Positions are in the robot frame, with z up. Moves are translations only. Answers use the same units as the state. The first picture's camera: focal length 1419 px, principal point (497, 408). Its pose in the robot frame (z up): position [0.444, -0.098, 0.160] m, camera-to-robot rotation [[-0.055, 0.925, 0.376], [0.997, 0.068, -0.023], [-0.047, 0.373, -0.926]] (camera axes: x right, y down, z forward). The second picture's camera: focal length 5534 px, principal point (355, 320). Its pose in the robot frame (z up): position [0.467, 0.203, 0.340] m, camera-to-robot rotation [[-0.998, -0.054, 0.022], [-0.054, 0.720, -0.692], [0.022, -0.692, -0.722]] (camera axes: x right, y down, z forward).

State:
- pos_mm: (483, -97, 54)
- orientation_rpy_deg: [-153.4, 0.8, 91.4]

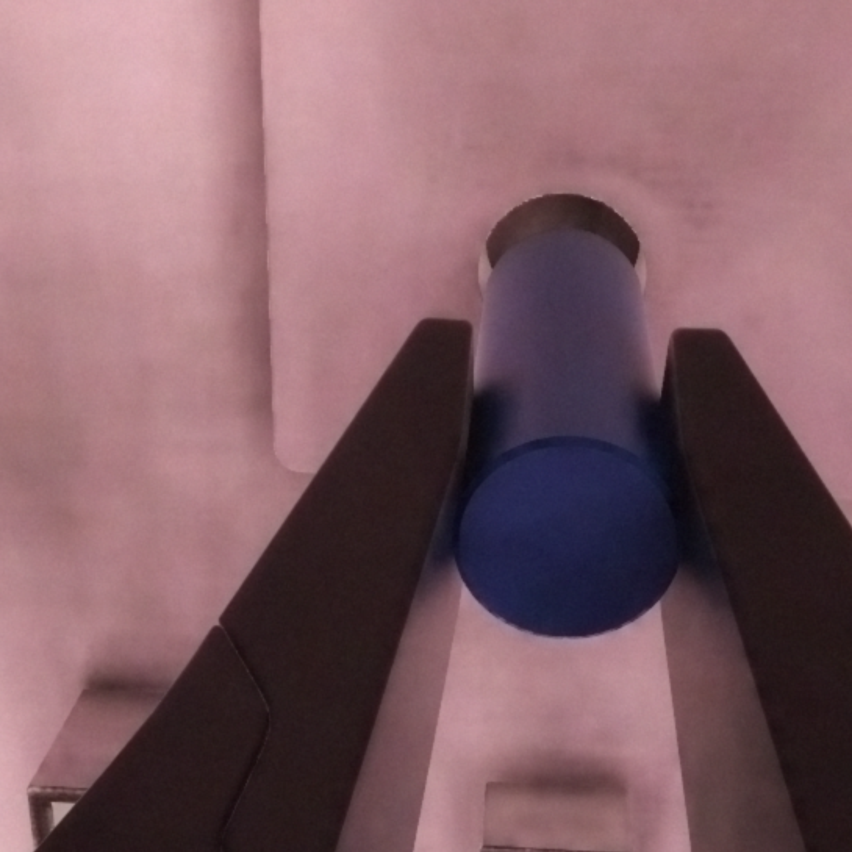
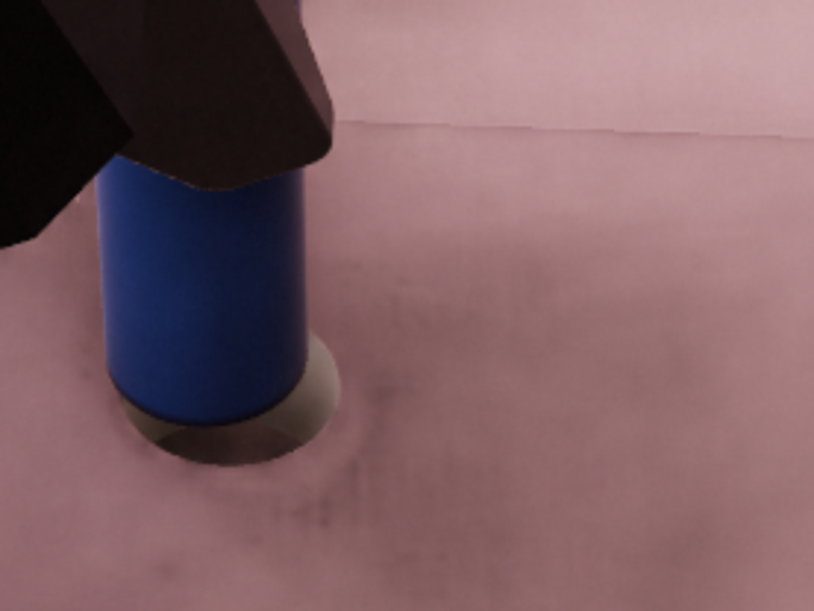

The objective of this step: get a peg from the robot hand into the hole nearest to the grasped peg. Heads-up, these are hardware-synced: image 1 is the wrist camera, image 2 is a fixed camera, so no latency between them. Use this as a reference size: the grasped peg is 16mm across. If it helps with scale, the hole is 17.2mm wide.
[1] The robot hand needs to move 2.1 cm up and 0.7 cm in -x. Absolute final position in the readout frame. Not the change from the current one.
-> (476, -97, 75)

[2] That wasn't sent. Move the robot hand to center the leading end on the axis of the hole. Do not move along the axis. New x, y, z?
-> (481, -97, 54)
